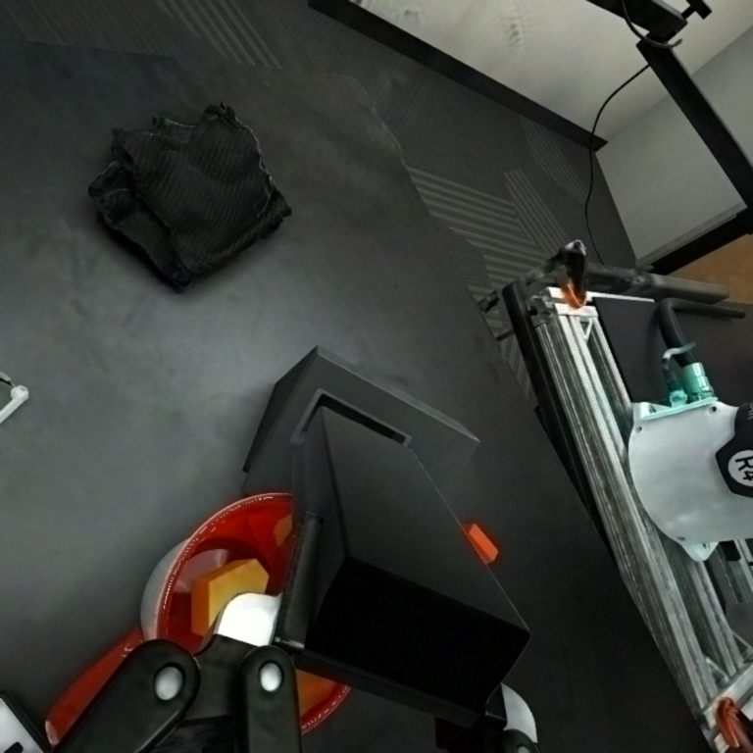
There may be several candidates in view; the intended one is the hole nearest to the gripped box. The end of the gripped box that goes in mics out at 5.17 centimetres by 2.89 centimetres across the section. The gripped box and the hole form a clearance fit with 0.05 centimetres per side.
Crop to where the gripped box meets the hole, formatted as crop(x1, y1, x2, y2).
crop(150, 370, 520, 740)
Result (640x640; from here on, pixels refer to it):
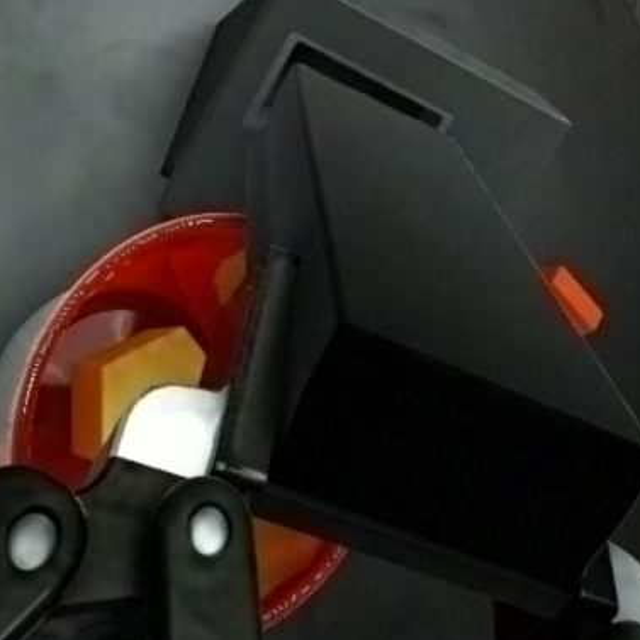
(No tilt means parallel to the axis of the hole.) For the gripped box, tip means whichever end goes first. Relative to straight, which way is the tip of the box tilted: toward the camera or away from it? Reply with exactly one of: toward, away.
toward
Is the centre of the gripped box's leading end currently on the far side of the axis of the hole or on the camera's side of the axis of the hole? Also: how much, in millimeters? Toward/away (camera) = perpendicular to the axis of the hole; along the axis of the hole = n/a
camera's side, 1 mm
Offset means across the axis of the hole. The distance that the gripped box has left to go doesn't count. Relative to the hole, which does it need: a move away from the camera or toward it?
away
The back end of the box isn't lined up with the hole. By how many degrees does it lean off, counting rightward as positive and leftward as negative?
+2°
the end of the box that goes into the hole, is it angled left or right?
left
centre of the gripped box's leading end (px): (352, 142)
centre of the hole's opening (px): (349, 119)
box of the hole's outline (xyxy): [250, 39, 444, 196]
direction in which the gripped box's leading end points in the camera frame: [-0.15, -0.20, 0.97]
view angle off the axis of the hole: 17 deg
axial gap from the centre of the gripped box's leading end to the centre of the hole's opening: 25 mm
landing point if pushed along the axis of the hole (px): (347, 117)
